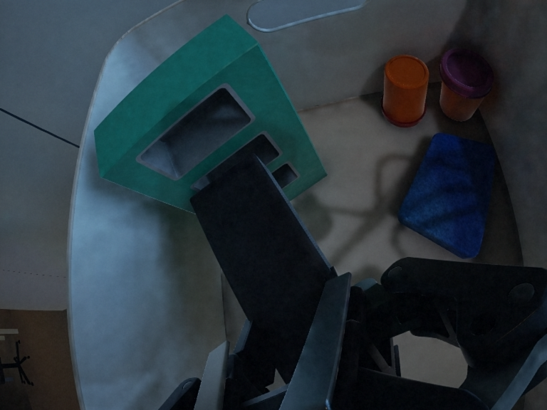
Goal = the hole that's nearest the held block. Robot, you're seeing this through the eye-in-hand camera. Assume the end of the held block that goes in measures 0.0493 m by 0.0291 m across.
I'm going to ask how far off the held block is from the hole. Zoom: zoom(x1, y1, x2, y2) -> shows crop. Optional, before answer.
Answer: zoom(100, 70, 370, 340)
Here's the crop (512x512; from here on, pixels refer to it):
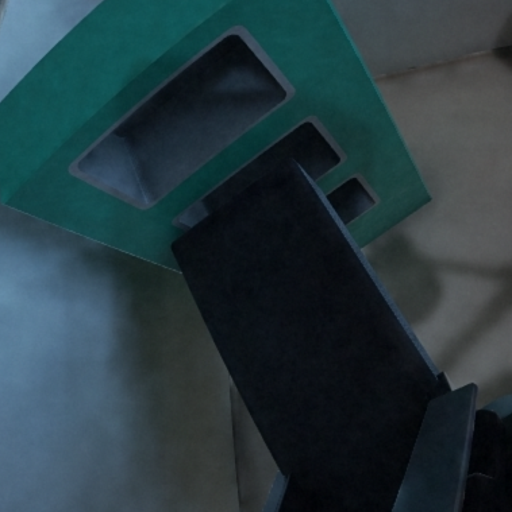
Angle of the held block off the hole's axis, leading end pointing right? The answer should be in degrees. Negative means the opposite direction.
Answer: -1
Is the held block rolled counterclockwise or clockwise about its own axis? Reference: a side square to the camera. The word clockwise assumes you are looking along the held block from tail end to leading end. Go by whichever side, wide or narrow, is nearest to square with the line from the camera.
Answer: Counterclockwise
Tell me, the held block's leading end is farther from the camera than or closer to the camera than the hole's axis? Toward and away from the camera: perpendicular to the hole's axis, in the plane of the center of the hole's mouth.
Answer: Farther
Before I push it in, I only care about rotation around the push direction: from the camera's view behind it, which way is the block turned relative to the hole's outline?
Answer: Clockwise
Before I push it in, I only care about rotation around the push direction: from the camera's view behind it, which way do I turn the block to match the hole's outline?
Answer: Counterclockwise
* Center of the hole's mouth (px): [262, 188]
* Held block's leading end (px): [245, 212]
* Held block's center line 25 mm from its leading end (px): [278, 272]
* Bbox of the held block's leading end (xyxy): [166, 152, 318, 263]
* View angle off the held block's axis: 59°
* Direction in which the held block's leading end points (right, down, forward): [-0.49, -0.79, 0.38]
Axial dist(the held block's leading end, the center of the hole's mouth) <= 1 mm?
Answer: Yes
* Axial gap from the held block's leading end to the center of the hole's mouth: 0.6 mm
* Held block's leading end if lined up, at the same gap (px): [263, 189]
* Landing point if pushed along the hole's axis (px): [244, 211]
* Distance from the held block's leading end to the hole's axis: 11.5 mm
